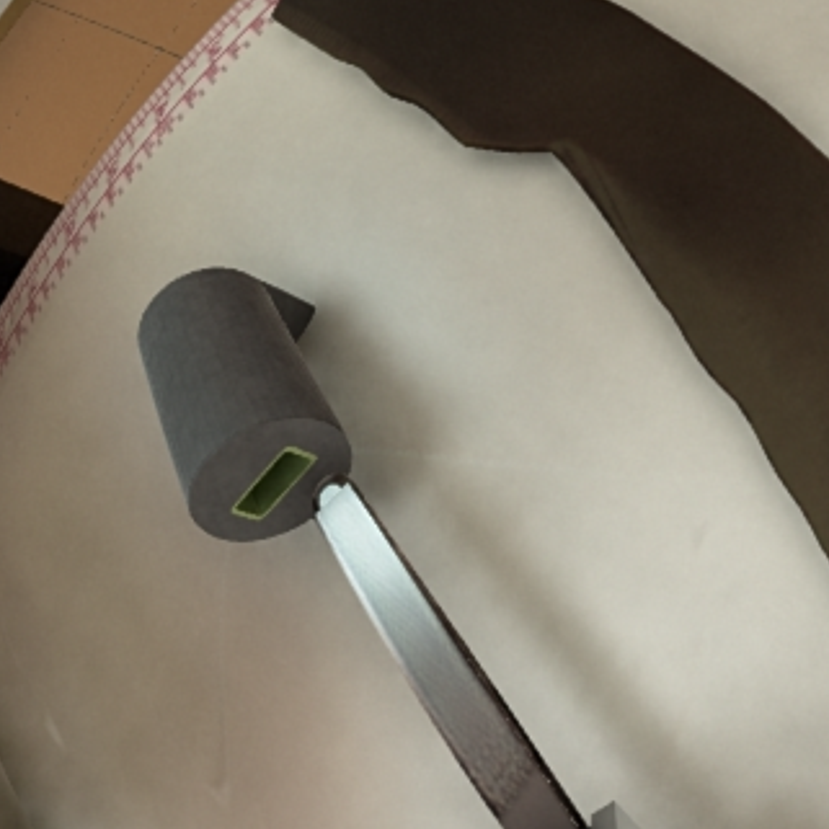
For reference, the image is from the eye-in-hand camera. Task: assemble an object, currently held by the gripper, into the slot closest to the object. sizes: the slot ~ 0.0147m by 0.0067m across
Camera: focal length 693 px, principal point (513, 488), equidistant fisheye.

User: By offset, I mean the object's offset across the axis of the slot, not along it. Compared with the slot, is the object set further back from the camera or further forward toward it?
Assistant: Further back
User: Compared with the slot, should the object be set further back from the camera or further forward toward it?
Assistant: Further forward
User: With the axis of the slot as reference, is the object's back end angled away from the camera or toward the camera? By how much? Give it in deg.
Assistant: Away, 8°
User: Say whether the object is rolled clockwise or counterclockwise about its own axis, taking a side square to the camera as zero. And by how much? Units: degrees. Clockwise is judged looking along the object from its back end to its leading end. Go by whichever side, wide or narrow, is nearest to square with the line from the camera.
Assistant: Counterclockwise, 25°
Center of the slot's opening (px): (273, 484)
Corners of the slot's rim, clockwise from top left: (285, 449), (313, 460), (262, 516), (233, 509)
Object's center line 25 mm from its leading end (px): (396, 598)
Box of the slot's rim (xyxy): [233, 449, 313, 516]
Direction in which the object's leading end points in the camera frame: [-0.57, -0.76, 0.32]
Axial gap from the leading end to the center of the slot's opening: 1.3 mm
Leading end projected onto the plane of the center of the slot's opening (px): (319, 474)
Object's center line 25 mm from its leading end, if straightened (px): (384, 595)
